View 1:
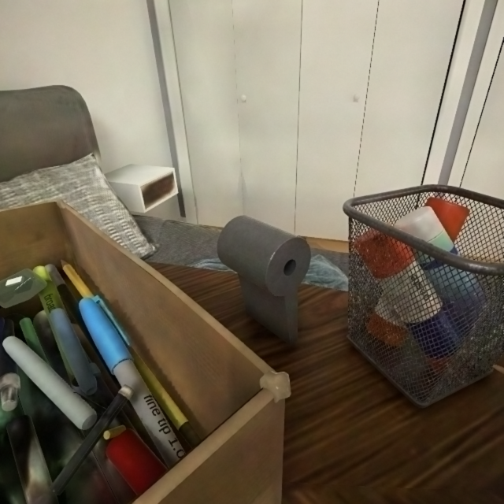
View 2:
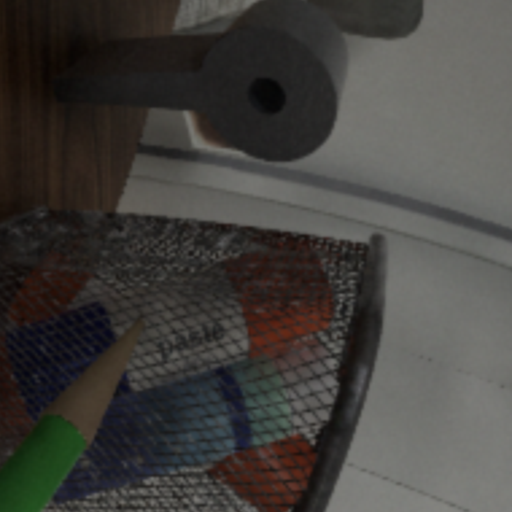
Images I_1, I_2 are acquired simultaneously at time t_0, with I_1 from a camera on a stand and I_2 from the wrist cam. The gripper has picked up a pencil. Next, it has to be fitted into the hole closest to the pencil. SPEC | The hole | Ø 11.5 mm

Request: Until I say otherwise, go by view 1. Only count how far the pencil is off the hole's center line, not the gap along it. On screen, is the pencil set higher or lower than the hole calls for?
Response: higher

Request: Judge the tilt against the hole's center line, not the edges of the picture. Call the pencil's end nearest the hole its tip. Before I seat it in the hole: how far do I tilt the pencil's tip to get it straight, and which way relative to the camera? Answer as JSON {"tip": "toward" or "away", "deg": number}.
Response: {"tip": "away", "deg": 13}

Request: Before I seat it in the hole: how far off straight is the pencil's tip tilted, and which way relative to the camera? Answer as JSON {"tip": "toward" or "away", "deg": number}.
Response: {"tip": "toward", "deg": 13}

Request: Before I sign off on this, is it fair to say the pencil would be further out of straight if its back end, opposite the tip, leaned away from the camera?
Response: Yes

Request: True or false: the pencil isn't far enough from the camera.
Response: False

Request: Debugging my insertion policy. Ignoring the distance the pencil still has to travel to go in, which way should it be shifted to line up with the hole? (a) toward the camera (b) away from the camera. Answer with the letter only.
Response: a
